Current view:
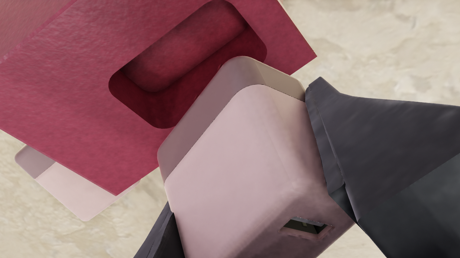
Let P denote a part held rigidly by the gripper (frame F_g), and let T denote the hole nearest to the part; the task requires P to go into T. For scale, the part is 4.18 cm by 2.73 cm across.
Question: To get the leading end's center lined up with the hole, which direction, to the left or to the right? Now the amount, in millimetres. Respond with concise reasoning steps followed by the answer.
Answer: Leading end at (212, 82), hole at (189, 69)
Gap along the axis ≈ 7.8 mm
Pushed straight in, it lands at (206, 67)
Its miss has a component of 16.2 px to the right
Scale that way ≈ 3.22 px/mm
Offset = 16.2 / 3.22 = 5.0 mm
Answer: Left, 5.0 mm
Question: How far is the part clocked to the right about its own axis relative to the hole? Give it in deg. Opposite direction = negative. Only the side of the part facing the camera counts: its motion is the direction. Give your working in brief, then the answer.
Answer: Across its leading end, its midline runs from (199, 99) to (226, 65)
Matched to the hole, that would run from (193, 95) to (231, 68)
So it's rolled about 20° to the left
Answer: -20
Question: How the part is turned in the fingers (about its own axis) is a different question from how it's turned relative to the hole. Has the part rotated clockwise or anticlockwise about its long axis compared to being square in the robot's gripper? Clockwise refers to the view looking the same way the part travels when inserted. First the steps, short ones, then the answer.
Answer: Across its leading end, its midline runs from (199, 99) to (226, 65)
Square in the fingers, that would run from (195, 96) to (230, 67)
So it's rolled about 15° anticlockwise
Answer: Anticlockwise
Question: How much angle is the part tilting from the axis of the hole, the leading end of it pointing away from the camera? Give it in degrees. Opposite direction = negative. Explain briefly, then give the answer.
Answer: Leading end at (212, 82)
50 mm back along its center line: (264, 212)
If it were straight, that would be at (267, 212)
The difference has a component of 0.8 px nearer to the camera
At about 2.31 px/mm, that's 0.8 / 2.31 = 0.3 mm
Its back end leans asin(0.3 / 50) = 0° that way
Answer: 0
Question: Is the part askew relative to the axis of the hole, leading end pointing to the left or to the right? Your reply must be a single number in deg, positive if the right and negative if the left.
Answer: 1
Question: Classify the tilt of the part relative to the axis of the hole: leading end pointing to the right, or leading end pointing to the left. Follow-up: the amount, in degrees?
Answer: Right, 1 degree
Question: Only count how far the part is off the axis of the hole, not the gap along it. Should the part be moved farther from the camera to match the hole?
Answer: No
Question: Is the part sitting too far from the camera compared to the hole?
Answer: Yes
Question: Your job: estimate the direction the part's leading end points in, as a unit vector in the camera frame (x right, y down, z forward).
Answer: [-0.26, -0.68, 0.68]
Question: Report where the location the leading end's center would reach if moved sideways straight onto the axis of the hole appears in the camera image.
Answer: (195, 85)
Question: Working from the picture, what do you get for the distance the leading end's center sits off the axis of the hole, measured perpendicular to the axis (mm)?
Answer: 5.2 mm
